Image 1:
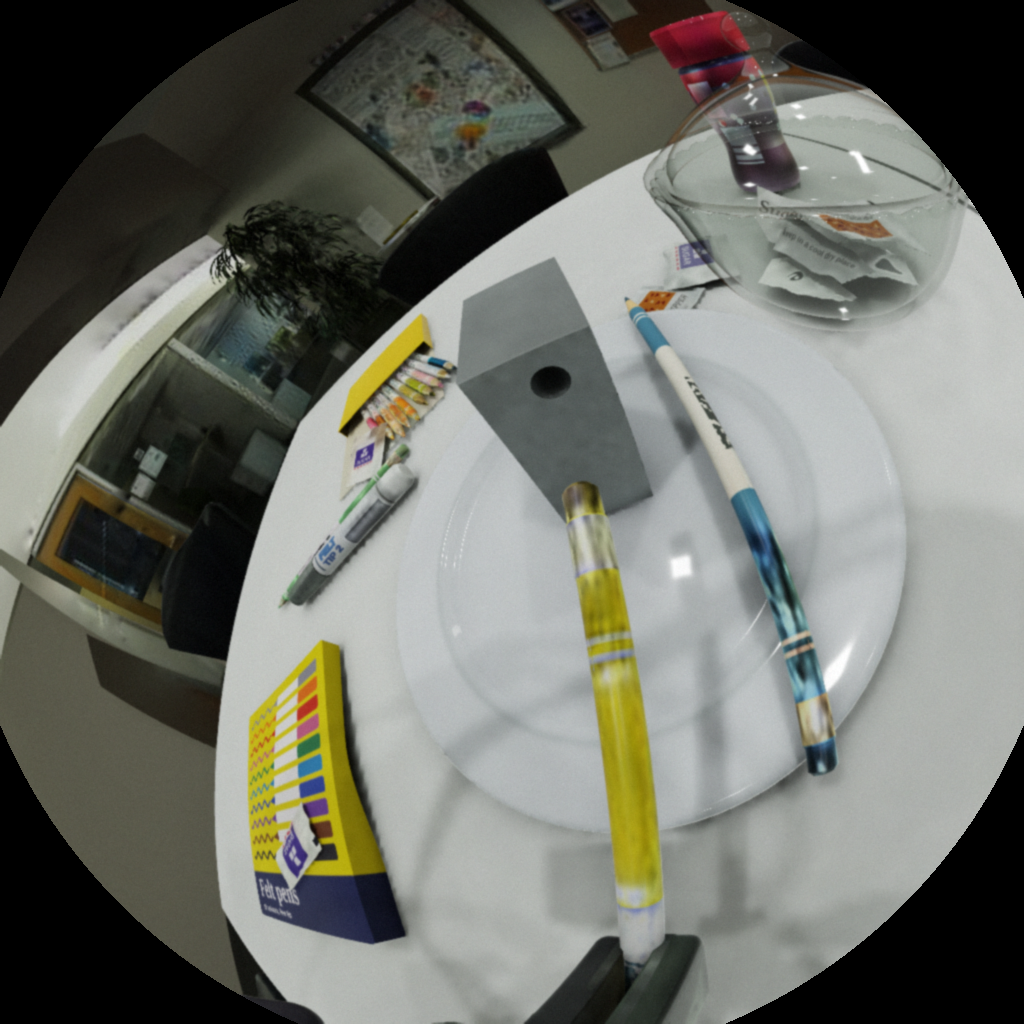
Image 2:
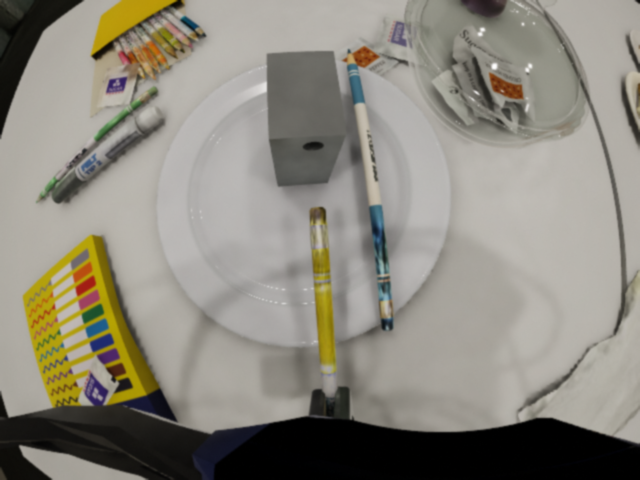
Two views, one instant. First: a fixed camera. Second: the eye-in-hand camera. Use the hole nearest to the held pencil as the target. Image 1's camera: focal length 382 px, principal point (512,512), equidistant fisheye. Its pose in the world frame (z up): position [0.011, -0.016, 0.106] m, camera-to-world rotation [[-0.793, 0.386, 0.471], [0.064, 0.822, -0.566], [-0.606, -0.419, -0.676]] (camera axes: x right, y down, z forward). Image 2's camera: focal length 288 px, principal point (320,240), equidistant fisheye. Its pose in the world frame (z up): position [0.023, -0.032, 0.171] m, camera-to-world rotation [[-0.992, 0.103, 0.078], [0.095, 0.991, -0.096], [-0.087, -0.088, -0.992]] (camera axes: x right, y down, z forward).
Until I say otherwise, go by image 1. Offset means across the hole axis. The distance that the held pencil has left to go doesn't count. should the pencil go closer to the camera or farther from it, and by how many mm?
closer to the camera, 5.4 mm

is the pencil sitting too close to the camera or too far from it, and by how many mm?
too far from the camera, 5.4 mm

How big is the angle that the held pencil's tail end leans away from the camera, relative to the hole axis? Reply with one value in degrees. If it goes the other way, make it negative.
+7
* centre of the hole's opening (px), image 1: (550,383)
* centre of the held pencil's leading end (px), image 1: (579,489)
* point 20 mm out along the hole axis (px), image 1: (565,448)
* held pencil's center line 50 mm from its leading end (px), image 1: (629,780)
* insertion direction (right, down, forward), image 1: [-0.06, -0.82, 0.57]
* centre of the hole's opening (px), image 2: (313,146)
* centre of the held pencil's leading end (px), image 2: (317,207)
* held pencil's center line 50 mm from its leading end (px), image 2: (325,325)
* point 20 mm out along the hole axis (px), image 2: (317,191)
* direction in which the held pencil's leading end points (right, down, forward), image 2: [-0.07, -1.00, -0.02]
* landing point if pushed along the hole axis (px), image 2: (311,151)
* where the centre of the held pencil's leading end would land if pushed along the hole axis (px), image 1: (559,400)

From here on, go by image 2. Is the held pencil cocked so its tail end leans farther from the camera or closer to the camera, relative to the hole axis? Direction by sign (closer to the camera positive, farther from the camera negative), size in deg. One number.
-6

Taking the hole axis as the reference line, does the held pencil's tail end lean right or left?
left

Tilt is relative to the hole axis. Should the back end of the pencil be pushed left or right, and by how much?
Right, 2°
